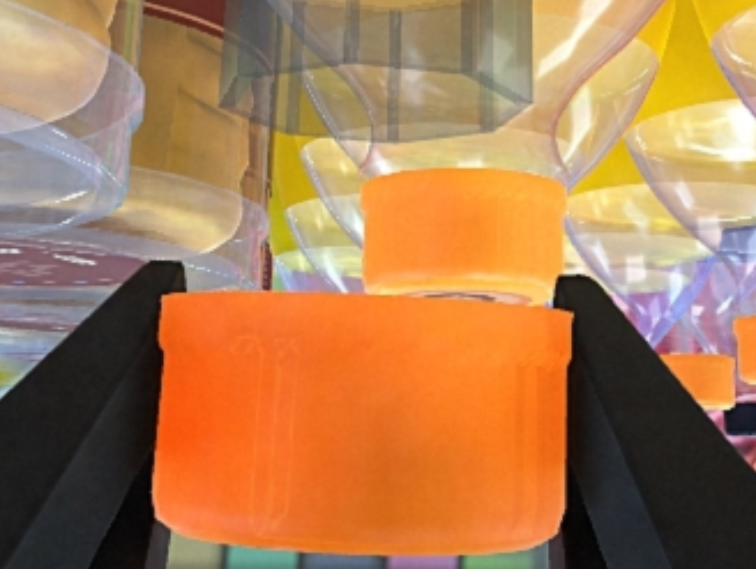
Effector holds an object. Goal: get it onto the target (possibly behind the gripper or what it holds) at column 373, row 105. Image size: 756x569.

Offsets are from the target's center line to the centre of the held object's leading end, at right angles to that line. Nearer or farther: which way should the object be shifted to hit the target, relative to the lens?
Farther

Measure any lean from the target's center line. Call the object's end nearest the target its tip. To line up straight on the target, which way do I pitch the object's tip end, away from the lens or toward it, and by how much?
Away from the lens, 4.1°
